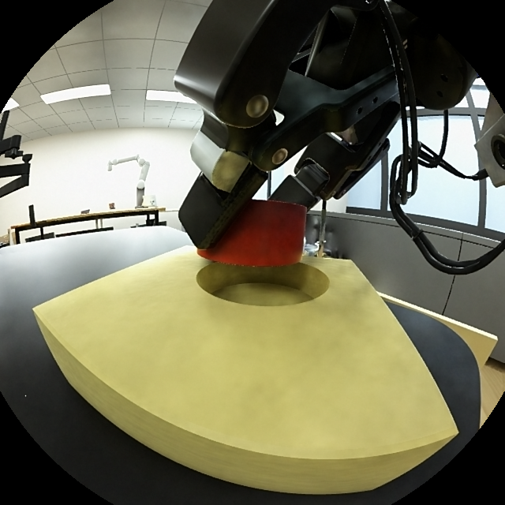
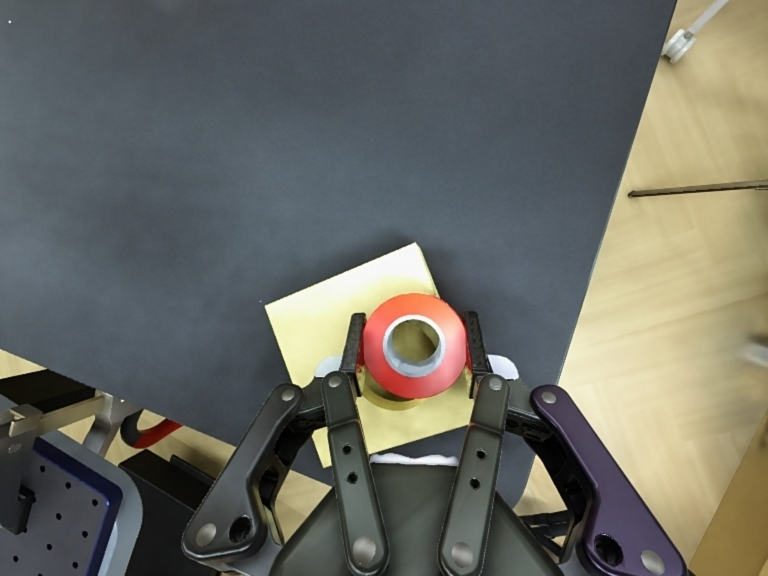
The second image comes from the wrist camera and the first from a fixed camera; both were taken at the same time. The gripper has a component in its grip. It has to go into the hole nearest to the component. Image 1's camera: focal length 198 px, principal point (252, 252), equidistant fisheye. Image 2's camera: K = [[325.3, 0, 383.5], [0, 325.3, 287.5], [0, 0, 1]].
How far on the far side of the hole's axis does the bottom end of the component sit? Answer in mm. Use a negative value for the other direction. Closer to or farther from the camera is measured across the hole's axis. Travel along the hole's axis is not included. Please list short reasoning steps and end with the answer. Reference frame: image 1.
Image 1: leading end at (249, 253), hole at (263, 274)
Image 2: leading end at (415, 337), hole at (393, 365)
Let g be the gap along the axis, d the offset away from image 1's camera, and s the offset to the right in image 1
s ≈ -6.4 mm
In image 1 it looks 9.9 mm out along the axis: 0.94 g + 0.34 d + 0.01 s = 9.9
In image 2 it looks -19.3 mm out along the axis: 0.29 g - 0.89 d + 0.36 s = -19.3
Solving: g = 3.3 mm, d = 20.2 mm
Answer: 20.2

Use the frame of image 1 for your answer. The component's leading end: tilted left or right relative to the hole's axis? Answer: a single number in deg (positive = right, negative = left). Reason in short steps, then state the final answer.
Leading end at (249, 253)
20 mm back along its center line: (252, 212)
If it were straight, that would be at (250, 212)
The difference has a component of 1.6 px right
At about 2.09 px/mm, that's 1.6 / 2.09 = 0.8 mm
Its rear end leans asin(0.8 / 20) = 2° that way, so its leading end points left
Answer: -2

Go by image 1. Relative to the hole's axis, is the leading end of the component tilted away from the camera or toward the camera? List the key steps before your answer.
If it were straight, the component would be seen about 76° from end-on
It's seen about 79° from end-on
Its rear end leans 79 - 76 = 3° away from the camera, so its leading end points toward the camera
Answer: Toward

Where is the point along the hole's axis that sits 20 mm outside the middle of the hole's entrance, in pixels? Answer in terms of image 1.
(265, 223)

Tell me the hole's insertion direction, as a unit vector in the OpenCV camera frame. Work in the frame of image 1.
[-0.03, 0.97, 0.23]

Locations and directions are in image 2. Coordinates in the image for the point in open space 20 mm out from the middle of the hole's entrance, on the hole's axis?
(387, 374)

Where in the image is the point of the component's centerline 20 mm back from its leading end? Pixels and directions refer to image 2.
(414, 344)

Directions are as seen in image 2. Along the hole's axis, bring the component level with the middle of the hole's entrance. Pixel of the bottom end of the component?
(416, 336)

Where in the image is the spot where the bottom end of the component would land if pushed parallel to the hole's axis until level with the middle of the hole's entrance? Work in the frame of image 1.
(249, 259)
